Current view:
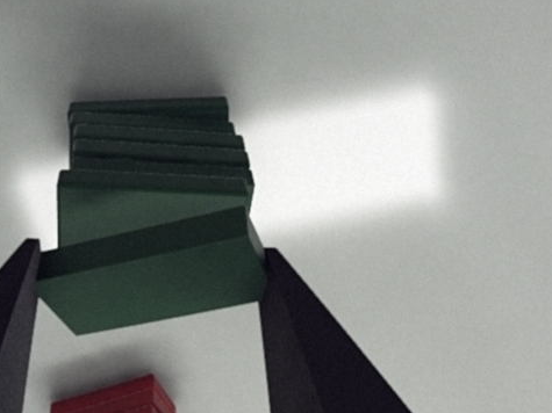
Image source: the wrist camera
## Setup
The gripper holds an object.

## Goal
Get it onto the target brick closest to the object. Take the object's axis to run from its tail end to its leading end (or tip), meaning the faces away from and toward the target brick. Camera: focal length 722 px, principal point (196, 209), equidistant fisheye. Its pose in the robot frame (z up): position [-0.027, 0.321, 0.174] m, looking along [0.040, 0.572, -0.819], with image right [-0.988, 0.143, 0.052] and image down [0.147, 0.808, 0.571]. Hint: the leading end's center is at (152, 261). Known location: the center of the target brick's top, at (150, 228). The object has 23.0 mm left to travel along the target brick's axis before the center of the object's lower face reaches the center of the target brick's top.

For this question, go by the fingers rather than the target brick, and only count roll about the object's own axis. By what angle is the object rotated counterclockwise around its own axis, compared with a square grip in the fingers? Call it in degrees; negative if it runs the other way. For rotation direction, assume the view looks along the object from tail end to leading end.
24
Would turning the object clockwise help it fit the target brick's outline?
Yes.
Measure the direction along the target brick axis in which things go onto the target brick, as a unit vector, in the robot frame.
[0.00, 0.00, -1.00]
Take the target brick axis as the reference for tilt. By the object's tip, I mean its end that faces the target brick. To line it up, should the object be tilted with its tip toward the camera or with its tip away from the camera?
Tilt it 16° with its tip away from the camera.
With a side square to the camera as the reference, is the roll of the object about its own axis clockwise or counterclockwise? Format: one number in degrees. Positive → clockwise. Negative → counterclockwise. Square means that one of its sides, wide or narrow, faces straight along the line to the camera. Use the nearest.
-21
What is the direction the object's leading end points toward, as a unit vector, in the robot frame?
[-0.06, -0.27, -0.96]
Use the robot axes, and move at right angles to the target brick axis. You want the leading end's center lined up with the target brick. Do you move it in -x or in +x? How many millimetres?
+x, 2.1 mm
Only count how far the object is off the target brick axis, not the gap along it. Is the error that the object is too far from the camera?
No
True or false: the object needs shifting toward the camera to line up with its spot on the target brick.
False
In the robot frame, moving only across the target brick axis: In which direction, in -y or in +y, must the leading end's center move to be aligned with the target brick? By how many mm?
+y, 9.0 mm
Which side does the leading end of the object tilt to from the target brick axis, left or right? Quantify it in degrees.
Right, 1 degree
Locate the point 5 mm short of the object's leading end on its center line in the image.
(152, 283)
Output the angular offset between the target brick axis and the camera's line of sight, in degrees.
36 degrees
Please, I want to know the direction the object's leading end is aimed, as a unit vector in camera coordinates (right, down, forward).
[-0.03, -0.78, 0.63]
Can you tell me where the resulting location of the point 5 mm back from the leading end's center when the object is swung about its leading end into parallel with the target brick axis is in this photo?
(152, 278)
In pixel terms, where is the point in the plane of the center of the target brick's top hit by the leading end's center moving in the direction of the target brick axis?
(152, 194)
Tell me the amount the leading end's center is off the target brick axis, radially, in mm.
9.2 mm
